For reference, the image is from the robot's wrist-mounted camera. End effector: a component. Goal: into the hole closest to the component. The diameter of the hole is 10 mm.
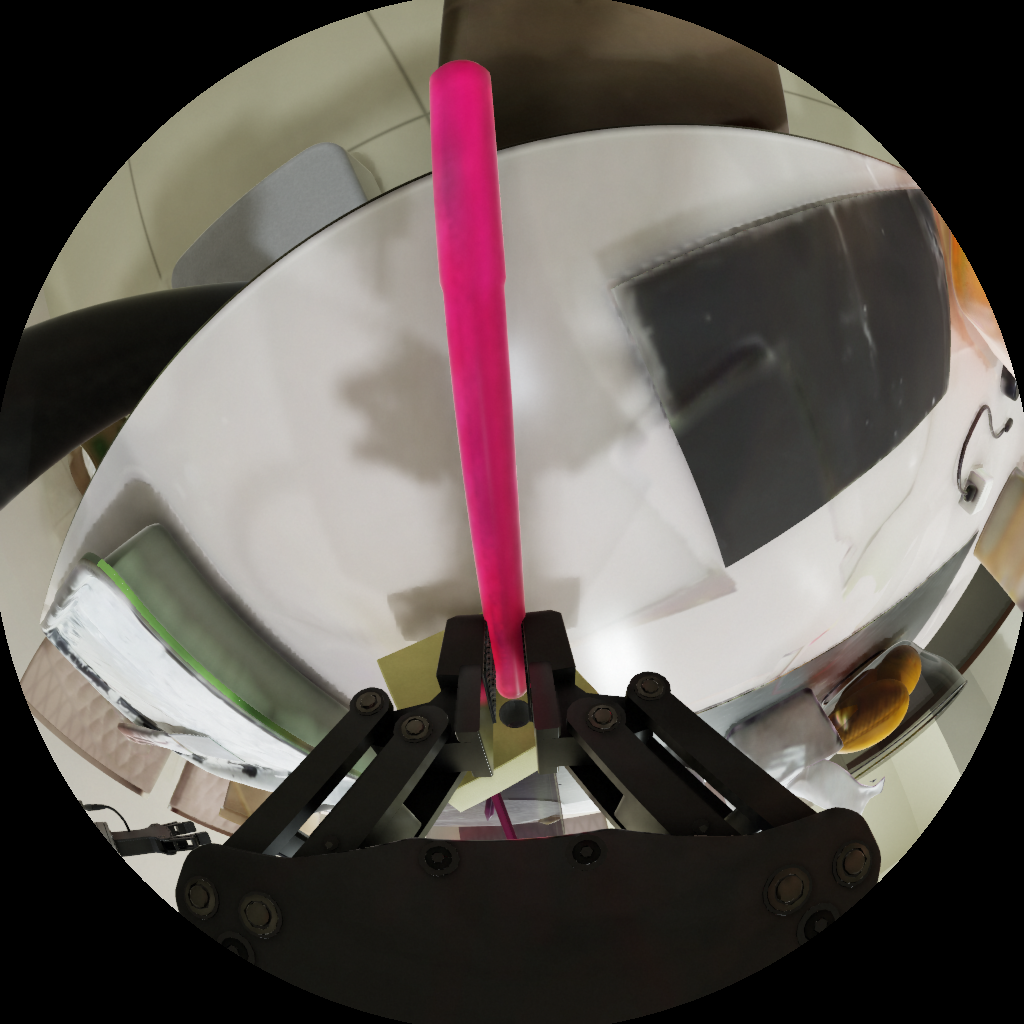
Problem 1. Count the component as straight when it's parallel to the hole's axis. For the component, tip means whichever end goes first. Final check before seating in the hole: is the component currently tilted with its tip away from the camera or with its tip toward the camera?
It is tilted with its tip 5.3° toward the camera.
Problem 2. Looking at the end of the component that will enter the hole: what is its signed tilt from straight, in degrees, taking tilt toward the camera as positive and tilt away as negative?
5.3°
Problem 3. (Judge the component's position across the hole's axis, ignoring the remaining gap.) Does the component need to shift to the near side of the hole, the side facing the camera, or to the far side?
far
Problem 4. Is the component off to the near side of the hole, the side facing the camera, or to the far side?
near
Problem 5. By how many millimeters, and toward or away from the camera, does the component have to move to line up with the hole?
3.9 mm away from the camera.
